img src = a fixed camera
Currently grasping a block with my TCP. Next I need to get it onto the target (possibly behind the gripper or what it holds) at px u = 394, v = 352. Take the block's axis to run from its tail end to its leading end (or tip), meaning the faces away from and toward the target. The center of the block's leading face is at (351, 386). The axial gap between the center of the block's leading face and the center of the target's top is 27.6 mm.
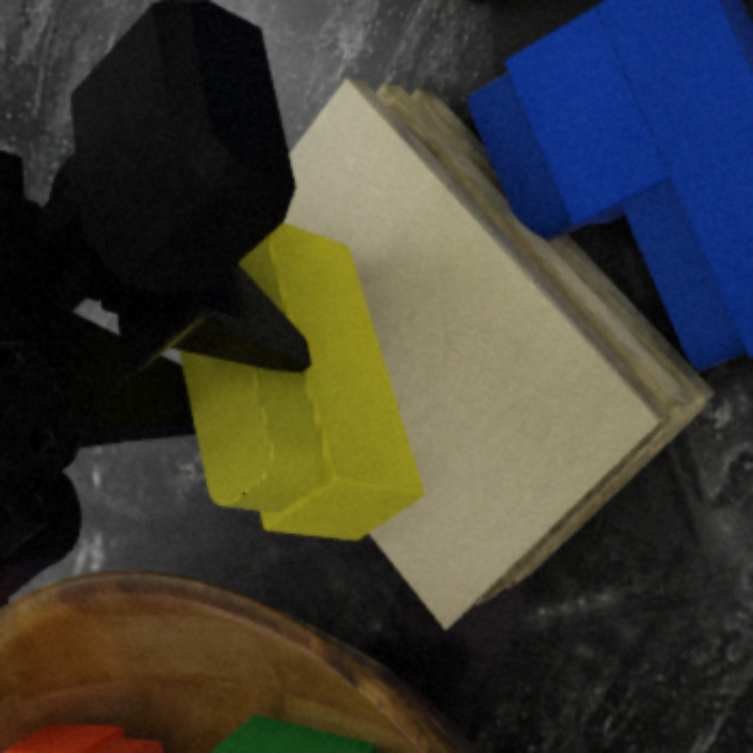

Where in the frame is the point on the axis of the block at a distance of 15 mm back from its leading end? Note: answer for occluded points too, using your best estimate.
(318, 378)

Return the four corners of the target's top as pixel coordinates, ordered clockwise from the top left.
(345, 75), (660, 421), (444, 633), (180, 296)

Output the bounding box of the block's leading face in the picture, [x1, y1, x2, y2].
[287, 243, 426, 542]

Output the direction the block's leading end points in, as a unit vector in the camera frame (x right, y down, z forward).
[0.64, 0.24, 0.73]

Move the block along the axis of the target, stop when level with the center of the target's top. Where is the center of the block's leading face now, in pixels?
(396, 375)

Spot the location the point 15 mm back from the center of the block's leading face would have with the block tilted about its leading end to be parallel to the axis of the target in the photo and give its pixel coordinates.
(324, 393)

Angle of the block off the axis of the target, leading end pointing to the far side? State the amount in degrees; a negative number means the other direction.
-8

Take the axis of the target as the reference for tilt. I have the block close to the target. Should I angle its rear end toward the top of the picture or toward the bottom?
Bottom

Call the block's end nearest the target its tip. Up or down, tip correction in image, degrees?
Up 20°

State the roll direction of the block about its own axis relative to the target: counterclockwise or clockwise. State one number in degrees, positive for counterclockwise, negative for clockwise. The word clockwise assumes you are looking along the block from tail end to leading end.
-12

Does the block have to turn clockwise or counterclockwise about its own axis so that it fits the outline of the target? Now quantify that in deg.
Counterclockwise, 12°
